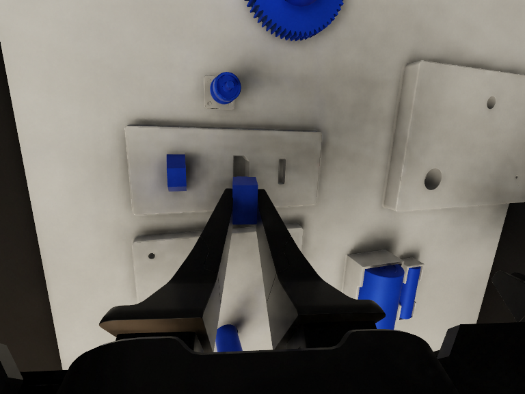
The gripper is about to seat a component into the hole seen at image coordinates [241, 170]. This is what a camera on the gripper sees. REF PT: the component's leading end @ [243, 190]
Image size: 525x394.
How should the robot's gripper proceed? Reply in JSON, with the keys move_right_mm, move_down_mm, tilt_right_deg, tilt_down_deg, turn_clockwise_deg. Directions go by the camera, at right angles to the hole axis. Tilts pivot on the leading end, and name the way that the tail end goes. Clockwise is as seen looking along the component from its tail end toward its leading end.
{"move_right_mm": 0.9, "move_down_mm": -9.8, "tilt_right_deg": 12, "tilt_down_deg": -4, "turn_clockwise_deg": 0}

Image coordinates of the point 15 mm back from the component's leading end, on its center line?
[244, 198]

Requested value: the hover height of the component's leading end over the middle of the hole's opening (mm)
9.6 mm

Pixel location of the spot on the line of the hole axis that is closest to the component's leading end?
[245, 173]

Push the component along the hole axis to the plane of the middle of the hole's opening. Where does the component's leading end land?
[240, 186]
